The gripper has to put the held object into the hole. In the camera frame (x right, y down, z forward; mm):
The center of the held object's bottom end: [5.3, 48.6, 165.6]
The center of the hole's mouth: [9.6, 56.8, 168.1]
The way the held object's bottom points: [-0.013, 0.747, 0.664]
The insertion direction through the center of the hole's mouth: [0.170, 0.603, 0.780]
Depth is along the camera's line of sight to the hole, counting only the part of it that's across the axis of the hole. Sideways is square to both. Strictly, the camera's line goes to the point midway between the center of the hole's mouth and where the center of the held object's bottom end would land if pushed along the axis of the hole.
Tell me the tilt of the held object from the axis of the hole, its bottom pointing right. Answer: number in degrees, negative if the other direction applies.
-13

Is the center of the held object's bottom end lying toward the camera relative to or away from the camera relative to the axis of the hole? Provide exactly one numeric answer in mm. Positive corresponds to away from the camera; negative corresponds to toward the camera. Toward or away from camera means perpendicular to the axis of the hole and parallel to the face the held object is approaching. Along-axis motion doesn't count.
5.7

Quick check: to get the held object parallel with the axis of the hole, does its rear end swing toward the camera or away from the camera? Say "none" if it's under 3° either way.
Toward

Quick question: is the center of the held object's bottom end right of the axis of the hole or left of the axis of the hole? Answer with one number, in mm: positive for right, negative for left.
-1.3
